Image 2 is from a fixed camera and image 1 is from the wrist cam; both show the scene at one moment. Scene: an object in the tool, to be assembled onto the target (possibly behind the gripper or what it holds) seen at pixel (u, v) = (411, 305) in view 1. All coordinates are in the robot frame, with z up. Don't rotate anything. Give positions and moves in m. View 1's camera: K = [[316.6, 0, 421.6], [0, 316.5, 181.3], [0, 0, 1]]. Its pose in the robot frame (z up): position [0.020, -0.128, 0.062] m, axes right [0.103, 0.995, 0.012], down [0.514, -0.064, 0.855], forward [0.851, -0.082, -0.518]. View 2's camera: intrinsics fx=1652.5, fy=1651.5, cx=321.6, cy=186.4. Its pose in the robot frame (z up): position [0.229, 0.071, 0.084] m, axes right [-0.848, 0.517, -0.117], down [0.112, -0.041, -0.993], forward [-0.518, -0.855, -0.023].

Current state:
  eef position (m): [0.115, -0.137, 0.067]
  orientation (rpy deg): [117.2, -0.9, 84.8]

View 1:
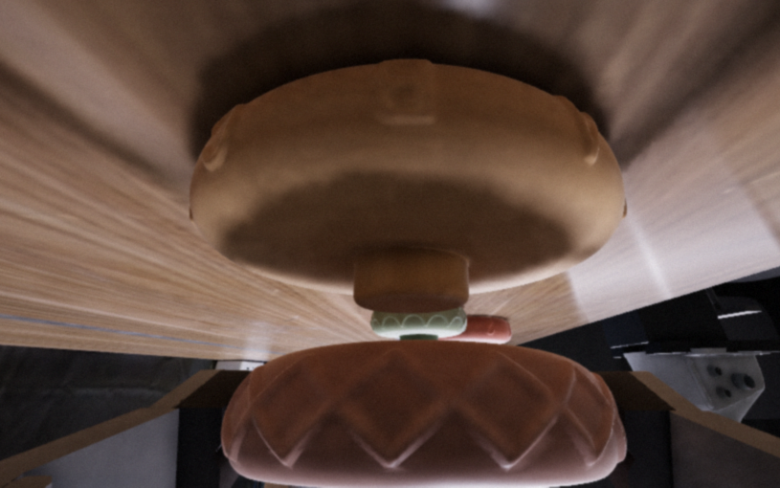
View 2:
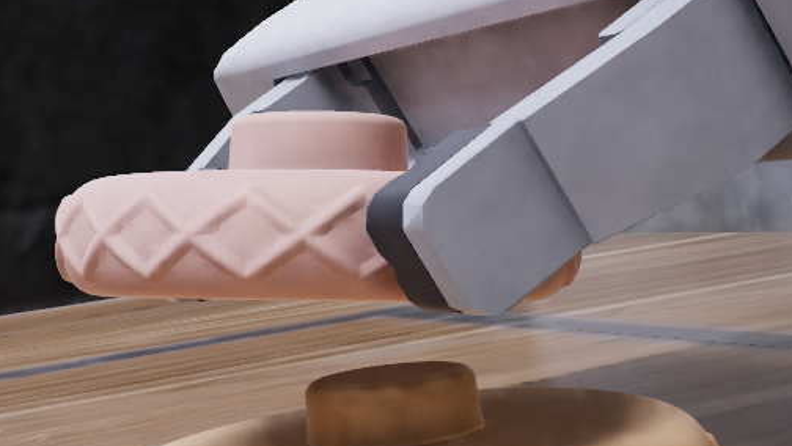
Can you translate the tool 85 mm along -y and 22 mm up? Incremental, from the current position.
[0.000, -0.085, 0.022]
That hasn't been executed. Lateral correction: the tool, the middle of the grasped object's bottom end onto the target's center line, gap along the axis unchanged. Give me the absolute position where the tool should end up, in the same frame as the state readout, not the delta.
[0.103, -0.138, 0.067]
